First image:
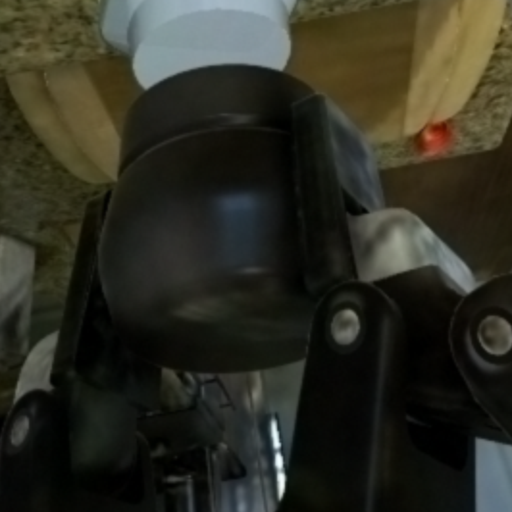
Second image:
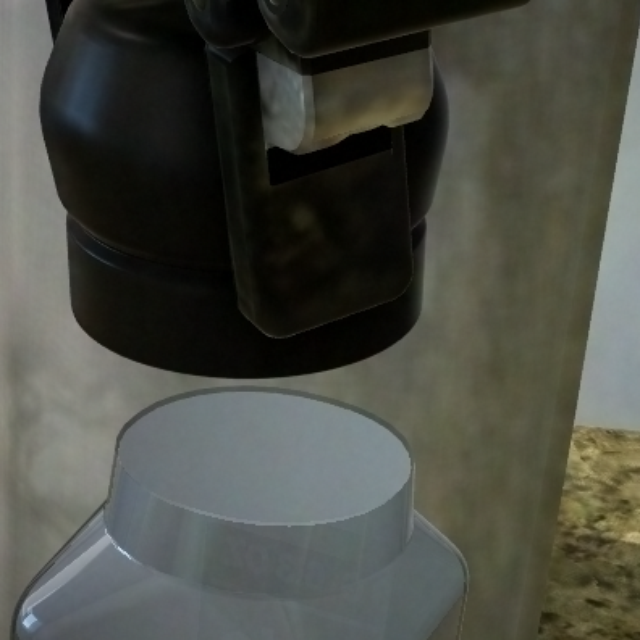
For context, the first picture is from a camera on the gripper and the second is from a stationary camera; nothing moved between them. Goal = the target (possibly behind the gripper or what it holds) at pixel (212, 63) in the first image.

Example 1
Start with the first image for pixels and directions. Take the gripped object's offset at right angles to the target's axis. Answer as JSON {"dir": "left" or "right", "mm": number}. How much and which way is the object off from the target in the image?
{"dir": "right", "mm": 0.8}

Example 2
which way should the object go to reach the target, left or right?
left

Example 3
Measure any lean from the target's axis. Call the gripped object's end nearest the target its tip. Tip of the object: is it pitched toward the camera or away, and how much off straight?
Away, 4°

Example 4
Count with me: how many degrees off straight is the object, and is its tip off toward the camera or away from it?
4 degrees, away from the camera.

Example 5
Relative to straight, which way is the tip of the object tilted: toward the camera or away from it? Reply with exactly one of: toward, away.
away

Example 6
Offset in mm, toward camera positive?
4.5 mm

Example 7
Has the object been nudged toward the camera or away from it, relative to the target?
Toward it

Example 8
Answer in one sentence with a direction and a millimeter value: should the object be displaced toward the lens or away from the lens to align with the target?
It should be displaced 4.5 mm away from the lens.

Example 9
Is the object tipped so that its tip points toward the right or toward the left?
Its tip points toward the right.

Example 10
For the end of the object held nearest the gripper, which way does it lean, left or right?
left

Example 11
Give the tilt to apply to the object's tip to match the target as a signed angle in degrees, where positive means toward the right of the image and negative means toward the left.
-3°
